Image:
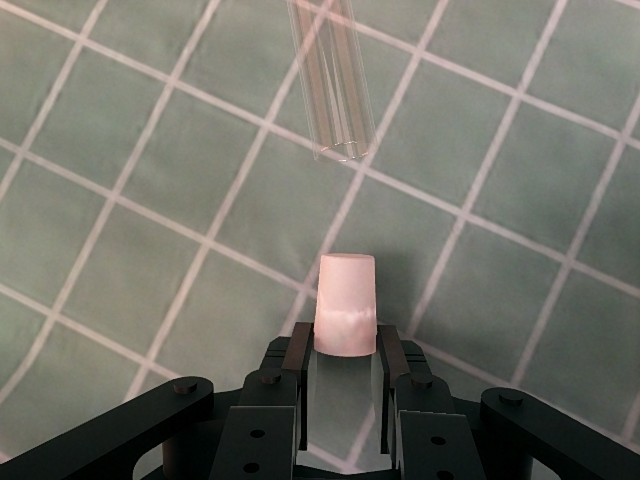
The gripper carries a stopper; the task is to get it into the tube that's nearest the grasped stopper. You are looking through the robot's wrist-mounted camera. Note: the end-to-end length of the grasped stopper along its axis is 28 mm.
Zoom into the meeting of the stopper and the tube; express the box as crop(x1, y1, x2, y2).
crop(180, 70, 530, 420)
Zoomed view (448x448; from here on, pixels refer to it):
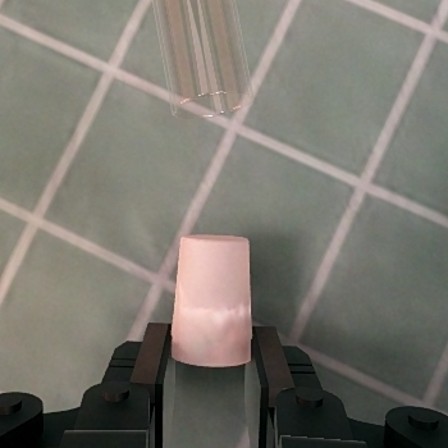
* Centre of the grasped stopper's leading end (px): [214, 237]
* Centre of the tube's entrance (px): [212, 106]
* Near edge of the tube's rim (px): [211, 96]
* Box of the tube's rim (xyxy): [175, 93, 250, 118]
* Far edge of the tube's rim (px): [214, 116]
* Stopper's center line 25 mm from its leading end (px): [211, 343]
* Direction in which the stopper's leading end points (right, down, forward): [0.03, -1.00, -0.04]
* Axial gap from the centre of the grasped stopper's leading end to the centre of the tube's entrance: 31 mm
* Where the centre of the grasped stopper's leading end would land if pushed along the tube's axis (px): [192, 110]
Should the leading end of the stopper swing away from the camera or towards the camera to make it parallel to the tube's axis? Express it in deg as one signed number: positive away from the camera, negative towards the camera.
7.5
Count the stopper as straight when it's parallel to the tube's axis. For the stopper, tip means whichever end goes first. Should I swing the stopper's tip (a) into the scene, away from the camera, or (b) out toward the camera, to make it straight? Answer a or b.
a
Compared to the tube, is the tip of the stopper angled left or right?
Right.
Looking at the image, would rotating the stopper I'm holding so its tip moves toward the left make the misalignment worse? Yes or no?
No
